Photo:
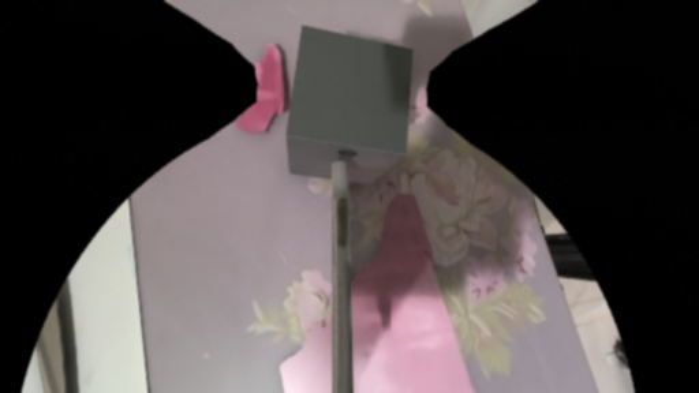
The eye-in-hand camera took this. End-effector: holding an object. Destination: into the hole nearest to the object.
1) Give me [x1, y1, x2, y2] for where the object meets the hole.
[270, 100, 410, 240]
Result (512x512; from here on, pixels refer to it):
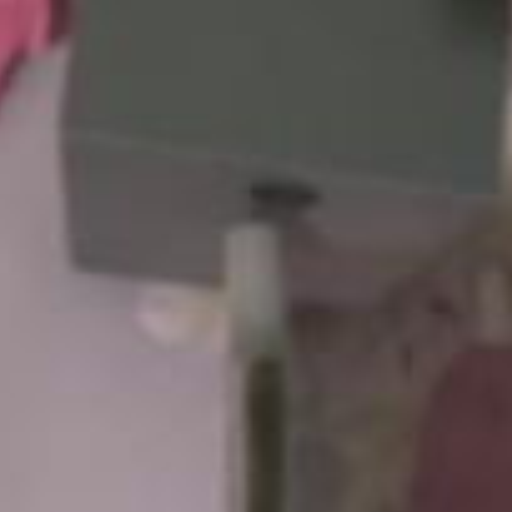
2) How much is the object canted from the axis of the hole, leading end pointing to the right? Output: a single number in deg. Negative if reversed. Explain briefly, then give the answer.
Leading end at (256, 235)
30 mm back along its center line: (259, 444)
If it were straight, that would be at (233, 452)
The difference has a component of 25.0 px to the right
At about 7.78 px/mm, that's 25.0 / 7.78 = 3.2 mm
Its back end leans asin(3.2 / 30) = 6° that way, so its leading end points to the left
=> -6
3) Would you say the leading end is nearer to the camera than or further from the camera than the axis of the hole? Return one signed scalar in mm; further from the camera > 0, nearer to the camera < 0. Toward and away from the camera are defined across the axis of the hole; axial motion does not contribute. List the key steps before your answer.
Leading end at (256, 235), hole at (285, 195)
Gap along the axis ≈ 5.5 mm
Pushed straight in, it lands at (260, 197)
Its miss has a component of 5.0 px further from the camera
Scale that way ≈ 2.39 px/mm
Offset = 5.0 / 2.39 = 2.1 mm
=> +2.1
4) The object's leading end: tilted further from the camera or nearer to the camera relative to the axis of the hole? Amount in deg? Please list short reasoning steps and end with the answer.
If it were straight, the object would be seen about 73° from end-on
It's seen about 62° from end-on
Its back end leans 73 - 62 = 11° nearer to the camera, so its leading end points further from the camera
=> Further, 11 deg
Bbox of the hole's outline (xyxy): [249, 182, 320, 207]
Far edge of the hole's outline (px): (283, 206)
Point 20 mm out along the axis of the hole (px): (270, 337)
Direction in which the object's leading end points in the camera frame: [-0.02, -0.93, 0.38]
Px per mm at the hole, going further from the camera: 2.4
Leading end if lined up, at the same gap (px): (281, 233)
